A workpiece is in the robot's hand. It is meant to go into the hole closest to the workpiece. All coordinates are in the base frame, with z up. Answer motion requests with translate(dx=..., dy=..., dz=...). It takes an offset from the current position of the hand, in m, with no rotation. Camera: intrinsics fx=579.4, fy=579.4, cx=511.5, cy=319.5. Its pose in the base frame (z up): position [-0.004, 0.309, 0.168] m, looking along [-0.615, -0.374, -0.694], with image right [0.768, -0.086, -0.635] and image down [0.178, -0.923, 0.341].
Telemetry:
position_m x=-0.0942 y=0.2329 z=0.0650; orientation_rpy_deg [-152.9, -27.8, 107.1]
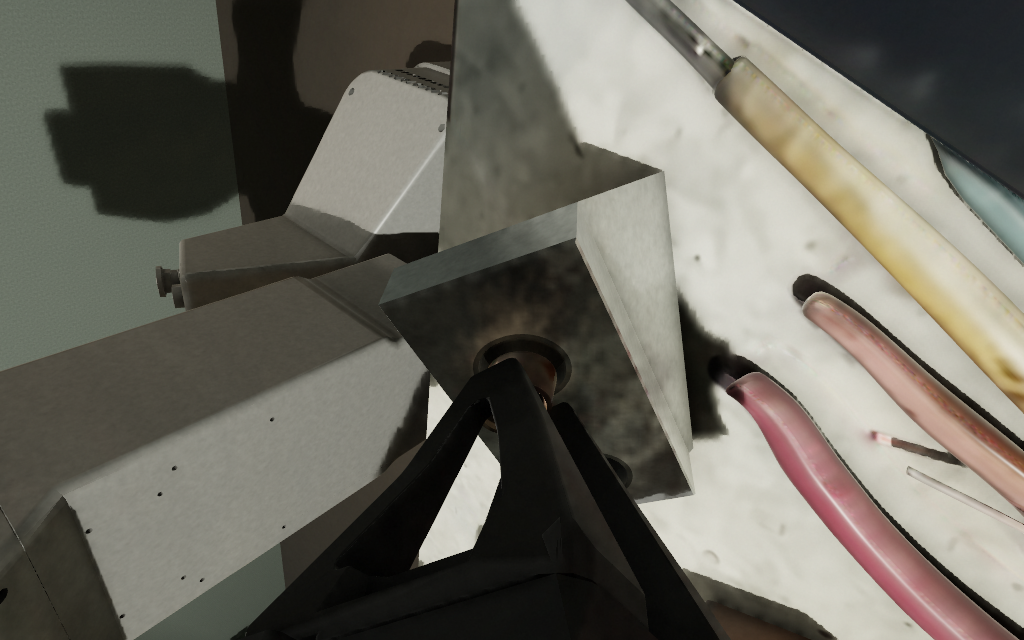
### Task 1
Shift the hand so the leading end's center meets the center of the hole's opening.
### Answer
translate(dx=0.0002, dy=0.0016, dz=-0.0003)
